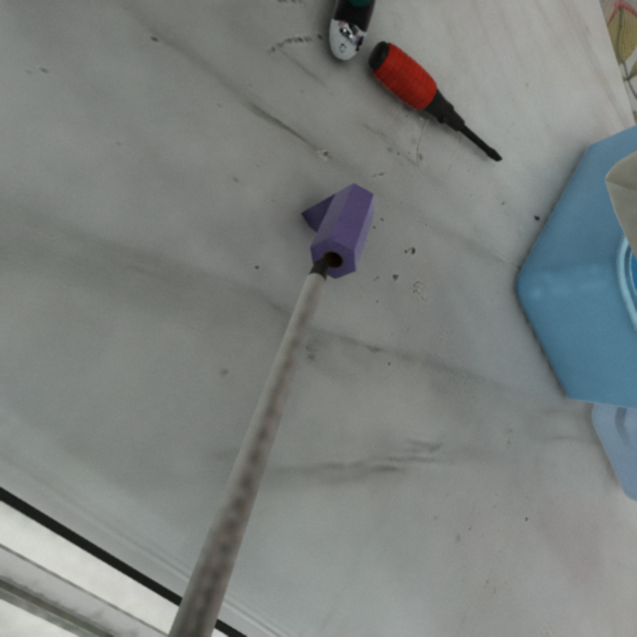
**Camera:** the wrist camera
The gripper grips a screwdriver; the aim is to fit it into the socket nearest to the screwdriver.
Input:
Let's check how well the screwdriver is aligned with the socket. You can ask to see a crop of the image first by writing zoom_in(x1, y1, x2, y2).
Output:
zoom_in(280, 220, 380, 320)
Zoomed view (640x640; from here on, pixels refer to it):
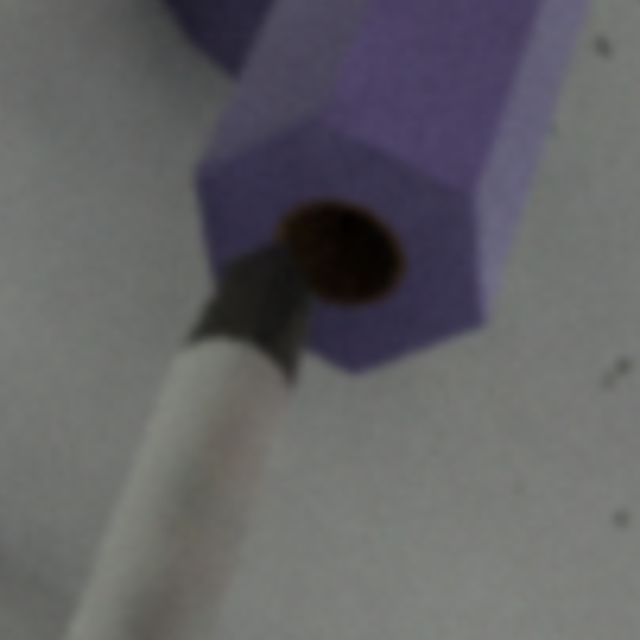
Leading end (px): (279, 248)
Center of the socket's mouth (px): (339, 253)
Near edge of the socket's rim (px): (357, 210)
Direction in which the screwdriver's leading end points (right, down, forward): [0.21, -0.68, 0.70]
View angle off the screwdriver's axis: 36 deg
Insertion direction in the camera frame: [0.28, -0.73, 0.62]
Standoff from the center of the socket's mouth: 4.5 mm
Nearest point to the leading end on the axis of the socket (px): (317, 307)
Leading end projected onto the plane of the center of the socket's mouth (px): (302, 195)
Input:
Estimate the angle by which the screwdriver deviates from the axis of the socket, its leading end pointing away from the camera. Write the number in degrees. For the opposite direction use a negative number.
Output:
6
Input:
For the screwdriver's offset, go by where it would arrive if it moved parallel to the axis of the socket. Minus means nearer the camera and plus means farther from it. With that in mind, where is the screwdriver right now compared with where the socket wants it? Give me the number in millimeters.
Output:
-2.8 mm
